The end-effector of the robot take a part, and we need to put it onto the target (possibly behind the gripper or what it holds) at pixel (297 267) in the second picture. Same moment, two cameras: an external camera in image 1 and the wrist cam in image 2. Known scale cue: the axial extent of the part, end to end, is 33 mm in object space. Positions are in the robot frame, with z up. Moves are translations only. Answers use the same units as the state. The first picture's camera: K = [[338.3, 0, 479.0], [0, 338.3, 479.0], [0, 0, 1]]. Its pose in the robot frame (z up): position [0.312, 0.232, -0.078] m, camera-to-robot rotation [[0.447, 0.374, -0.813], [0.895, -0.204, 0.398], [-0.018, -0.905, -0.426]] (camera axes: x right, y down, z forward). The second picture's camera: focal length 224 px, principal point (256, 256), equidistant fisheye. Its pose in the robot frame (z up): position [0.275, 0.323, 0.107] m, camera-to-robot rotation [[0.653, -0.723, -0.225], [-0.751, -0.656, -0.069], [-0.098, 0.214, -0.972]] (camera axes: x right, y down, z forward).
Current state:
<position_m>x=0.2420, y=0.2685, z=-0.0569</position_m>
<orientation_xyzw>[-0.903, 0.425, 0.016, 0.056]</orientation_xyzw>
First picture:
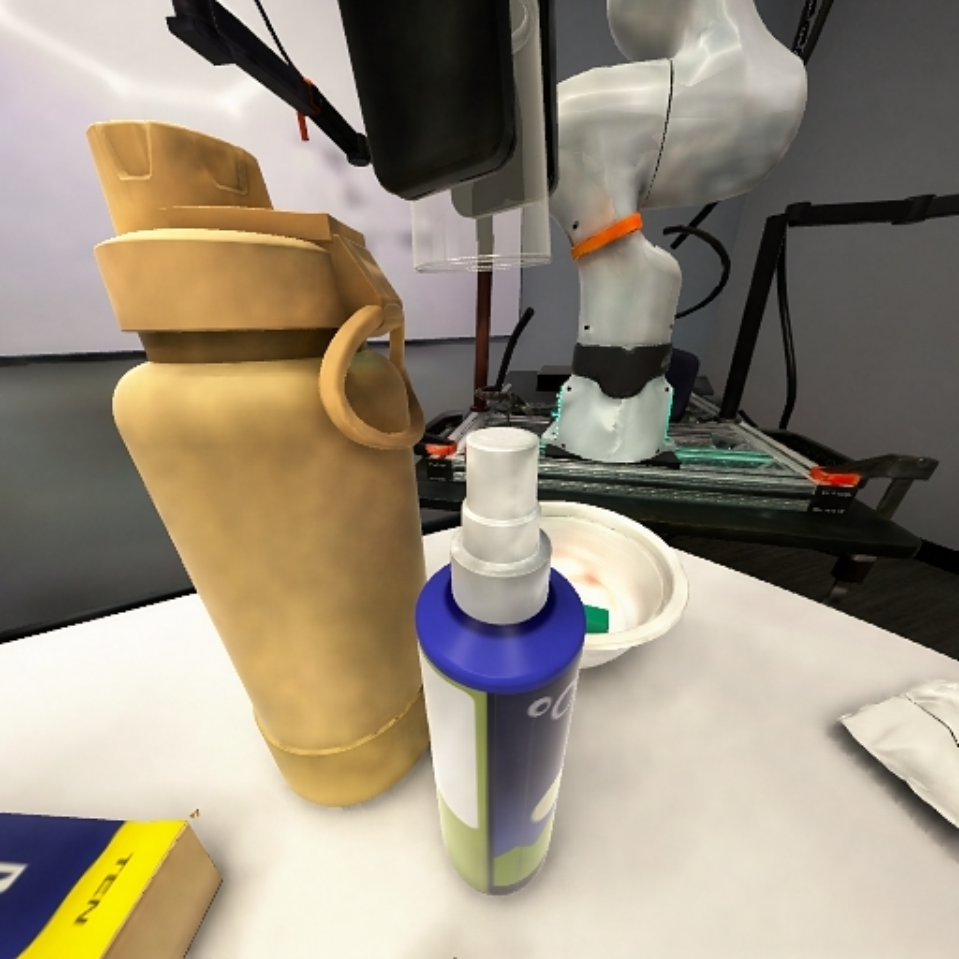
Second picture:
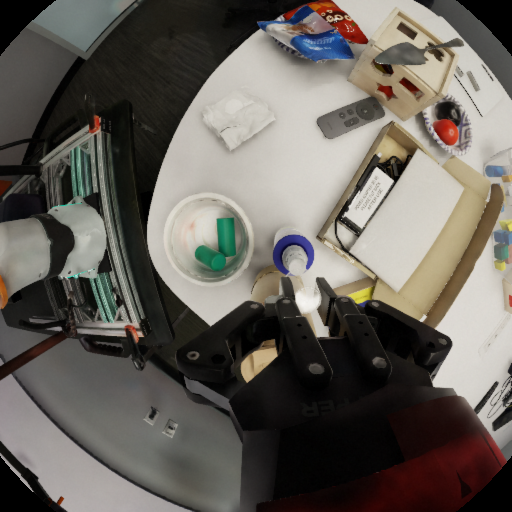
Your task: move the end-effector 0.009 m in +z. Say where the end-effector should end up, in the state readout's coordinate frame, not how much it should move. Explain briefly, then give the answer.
Now at x=0.2420, y=0.2685, z=-0.0569
Move by x=0.0000, y=0.0000, z=0.0090
x: 0.2420 + 0.0000 = 0.2420
y: 0.2685 + 0.0000 = 0.2685
z: -0.0569 + 0.0090 = -0.0479
Final answer: x=0.2420, y=0.2685, z=-0.0479
